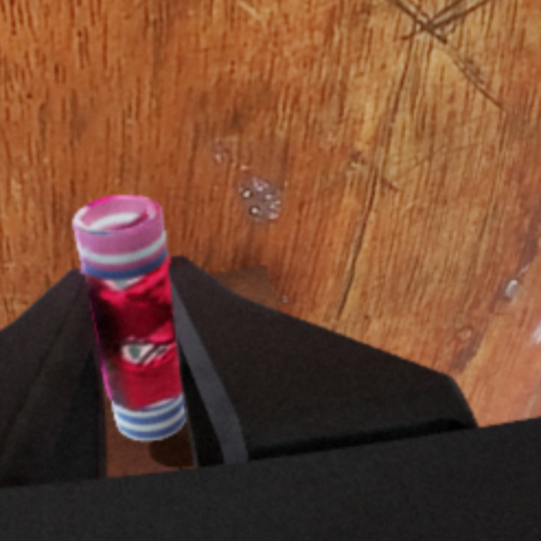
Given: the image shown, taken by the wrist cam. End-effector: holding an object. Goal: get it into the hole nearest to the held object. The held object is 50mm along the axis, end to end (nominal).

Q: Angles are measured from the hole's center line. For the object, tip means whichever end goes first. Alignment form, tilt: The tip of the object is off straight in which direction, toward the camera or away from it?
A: The tip is off straight by 11° away from the camera.
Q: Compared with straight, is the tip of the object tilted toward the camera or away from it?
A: The tip is tilted 11° away from the camera.
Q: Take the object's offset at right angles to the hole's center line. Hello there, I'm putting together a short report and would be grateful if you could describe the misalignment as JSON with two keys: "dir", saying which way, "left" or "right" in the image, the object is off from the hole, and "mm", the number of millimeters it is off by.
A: {"dir": "left", "mm": 5.8}
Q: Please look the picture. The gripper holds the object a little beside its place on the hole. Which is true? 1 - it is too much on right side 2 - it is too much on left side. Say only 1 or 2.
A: 2
